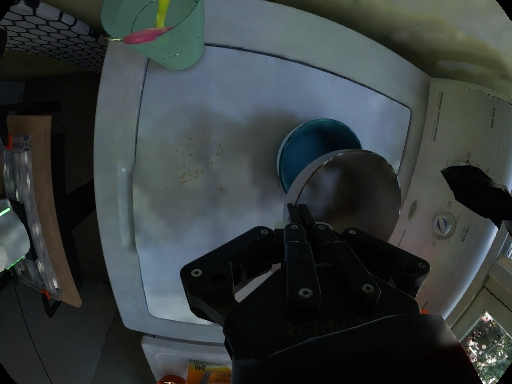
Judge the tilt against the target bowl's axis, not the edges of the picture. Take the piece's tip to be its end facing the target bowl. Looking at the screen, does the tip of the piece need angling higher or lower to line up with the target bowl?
Higher
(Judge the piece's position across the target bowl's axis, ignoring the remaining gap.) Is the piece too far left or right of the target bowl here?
left
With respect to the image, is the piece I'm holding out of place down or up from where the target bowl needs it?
down
